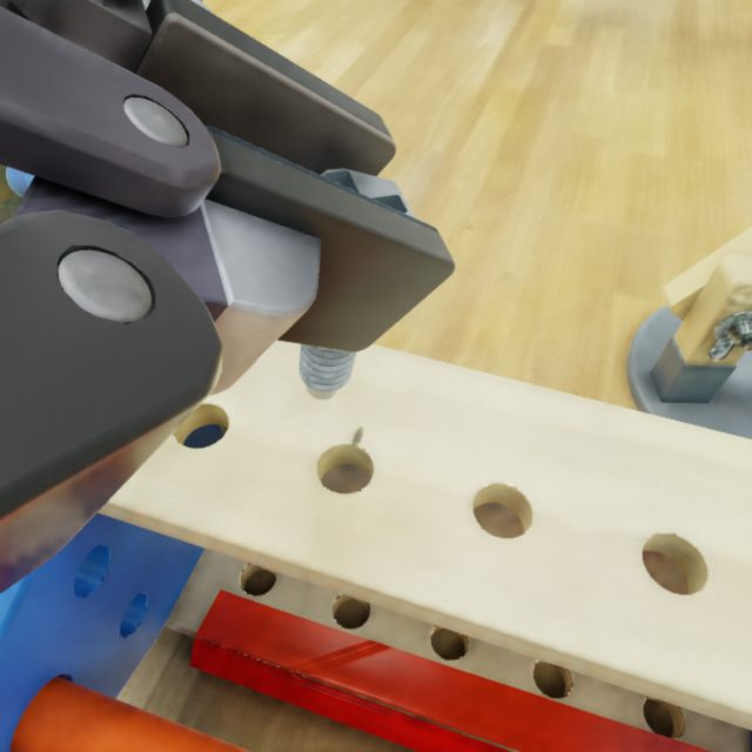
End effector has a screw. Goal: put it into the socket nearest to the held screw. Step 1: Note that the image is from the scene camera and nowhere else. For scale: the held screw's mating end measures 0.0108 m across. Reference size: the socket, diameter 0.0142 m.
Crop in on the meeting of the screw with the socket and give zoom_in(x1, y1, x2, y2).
zoom_in(230, 280, 470, 520)
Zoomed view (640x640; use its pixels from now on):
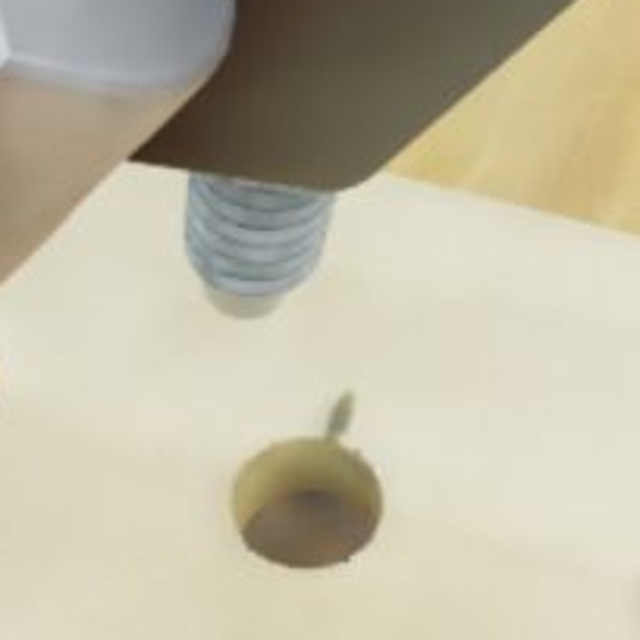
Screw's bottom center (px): [244, 284]
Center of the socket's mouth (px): [307, 500]
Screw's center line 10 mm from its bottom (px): [256, 219]
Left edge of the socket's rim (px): [230, 505]
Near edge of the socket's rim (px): [311, 568]
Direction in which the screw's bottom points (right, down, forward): [-0.17, 0.51, 0.84]
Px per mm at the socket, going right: 10.6
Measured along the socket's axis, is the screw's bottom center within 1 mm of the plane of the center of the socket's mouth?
No
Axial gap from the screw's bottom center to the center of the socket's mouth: 28.5 mm
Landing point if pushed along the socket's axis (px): [259, 467]
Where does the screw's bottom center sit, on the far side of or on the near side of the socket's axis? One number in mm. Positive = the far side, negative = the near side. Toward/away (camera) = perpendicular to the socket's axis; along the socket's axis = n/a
+4.0
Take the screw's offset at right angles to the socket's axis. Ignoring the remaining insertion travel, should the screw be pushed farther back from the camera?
No.
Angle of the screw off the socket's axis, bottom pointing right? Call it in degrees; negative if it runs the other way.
-8
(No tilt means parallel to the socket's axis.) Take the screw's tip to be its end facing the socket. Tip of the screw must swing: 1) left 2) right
2
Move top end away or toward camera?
away
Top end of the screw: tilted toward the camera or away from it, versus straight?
Toward
